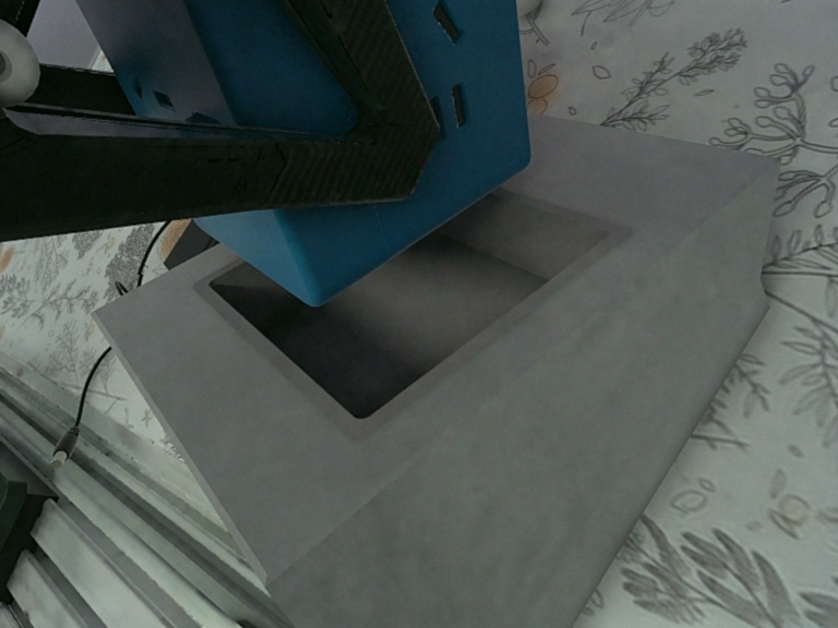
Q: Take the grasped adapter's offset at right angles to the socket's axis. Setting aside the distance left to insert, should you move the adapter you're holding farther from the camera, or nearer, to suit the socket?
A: Nearer

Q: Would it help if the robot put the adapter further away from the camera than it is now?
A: No

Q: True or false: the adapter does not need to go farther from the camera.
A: True

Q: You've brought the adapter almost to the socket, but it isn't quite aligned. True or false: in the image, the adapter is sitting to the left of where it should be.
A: True
